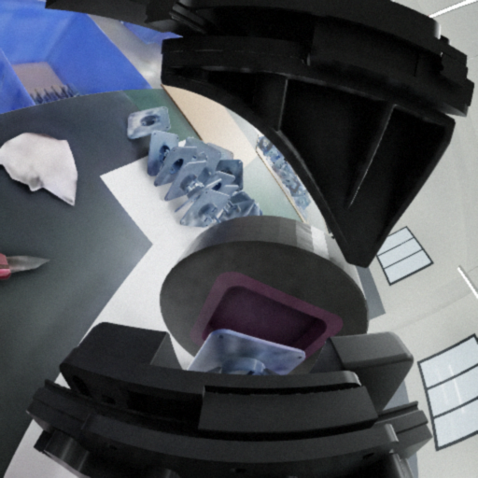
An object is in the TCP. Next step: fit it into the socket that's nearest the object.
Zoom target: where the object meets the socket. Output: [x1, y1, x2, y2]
[140, 190, 370, 420]
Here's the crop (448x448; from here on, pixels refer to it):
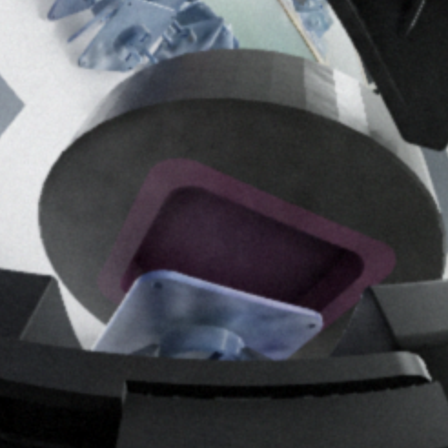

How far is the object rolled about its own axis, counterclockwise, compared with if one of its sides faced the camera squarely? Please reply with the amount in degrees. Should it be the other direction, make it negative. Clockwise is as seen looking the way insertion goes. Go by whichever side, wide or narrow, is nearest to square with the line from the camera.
-25

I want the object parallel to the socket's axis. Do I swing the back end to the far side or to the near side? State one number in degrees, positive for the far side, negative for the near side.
2

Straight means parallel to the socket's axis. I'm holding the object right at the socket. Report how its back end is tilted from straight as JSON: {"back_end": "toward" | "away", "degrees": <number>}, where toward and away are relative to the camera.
{"back_end": "toward", "degrees": 2}

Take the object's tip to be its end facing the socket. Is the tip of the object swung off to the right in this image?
No.

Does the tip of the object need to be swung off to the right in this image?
Yes.

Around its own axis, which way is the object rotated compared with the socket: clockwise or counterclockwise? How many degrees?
2° clockwise

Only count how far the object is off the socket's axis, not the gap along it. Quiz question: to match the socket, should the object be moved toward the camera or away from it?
Toward it

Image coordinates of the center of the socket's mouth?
[233, 282]

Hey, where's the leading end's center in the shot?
[201, 340]

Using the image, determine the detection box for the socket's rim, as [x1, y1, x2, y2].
[114, 176, 376, 351]

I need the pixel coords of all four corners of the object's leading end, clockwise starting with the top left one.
[147, 261], [332, 312], [237, 391], [86, 354]

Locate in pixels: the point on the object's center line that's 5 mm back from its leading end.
[200, 352]

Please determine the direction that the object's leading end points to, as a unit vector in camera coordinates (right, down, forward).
[0.03, -0.48, 0.88]

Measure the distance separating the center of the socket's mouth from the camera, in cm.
16.1 cm

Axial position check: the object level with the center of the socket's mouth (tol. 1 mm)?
no

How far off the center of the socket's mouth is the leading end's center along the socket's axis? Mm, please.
14 mm

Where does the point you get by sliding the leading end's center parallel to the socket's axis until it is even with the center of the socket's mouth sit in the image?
[208, 310]

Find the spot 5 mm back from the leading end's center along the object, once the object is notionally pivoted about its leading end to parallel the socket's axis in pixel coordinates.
[198, 352]
